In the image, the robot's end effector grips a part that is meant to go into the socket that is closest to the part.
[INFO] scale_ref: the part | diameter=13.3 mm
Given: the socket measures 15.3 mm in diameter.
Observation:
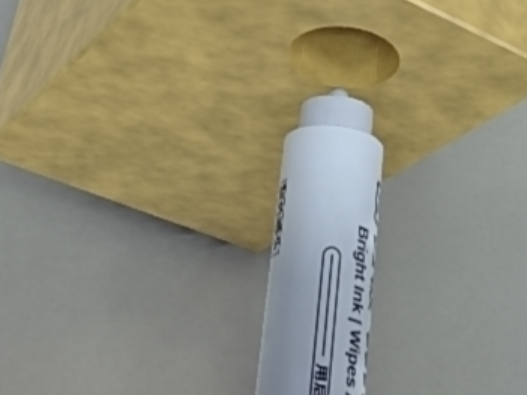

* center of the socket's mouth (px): [343, 58]
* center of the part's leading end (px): [339, 89]
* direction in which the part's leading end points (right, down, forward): [0.09, -0.88, 0.47]
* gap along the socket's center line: 2.4 mm
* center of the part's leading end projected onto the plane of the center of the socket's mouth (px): [340, 74]
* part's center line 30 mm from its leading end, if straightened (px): [320, 294]

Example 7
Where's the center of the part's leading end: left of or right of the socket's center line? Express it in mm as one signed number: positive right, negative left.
-0.2

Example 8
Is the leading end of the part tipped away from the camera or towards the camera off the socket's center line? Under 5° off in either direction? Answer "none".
towards

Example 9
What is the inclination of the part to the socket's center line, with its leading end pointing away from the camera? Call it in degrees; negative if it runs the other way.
-7.1

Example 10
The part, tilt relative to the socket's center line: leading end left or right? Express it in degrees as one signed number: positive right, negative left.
0.1

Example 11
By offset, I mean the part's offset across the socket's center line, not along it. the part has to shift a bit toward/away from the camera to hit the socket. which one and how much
toward, 4.2 mm

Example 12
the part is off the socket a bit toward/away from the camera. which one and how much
away, 4.2 mm
